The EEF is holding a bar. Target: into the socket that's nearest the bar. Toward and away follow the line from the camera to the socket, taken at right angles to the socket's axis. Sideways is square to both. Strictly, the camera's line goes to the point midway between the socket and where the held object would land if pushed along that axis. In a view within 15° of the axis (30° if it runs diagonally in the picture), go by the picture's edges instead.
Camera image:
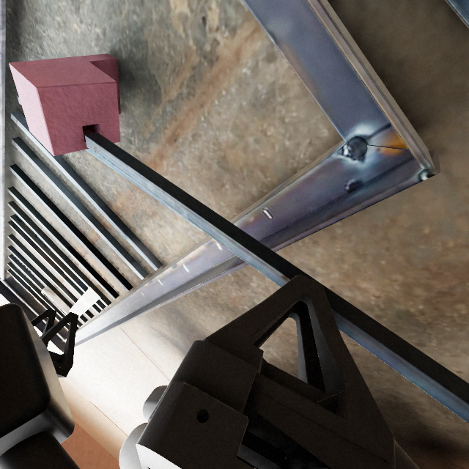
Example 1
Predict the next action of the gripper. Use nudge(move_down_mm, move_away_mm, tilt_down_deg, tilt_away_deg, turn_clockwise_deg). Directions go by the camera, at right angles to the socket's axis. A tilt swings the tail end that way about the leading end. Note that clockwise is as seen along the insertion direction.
nudge(-4.1, 1.7, 5, 0, 0)
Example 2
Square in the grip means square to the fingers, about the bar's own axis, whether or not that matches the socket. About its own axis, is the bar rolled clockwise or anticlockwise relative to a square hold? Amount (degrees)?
0°
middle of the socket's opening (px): (92, 133)
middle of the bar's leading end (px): (91, 139)
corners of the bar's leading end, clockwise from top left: (84, 134), (97, 131), (99, 144), (86, 147)
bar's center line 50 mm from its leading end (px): (130, 166)
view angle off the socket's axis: 37°
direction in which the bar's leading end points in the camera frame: [-0.77, -0.53, 0.35]
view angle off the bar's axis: 37°
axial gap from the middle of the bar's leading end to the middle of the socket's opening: 7 mm
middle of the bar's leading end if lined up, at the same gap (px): (96, 137)
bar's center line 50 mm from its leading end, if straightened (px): (126, 170)
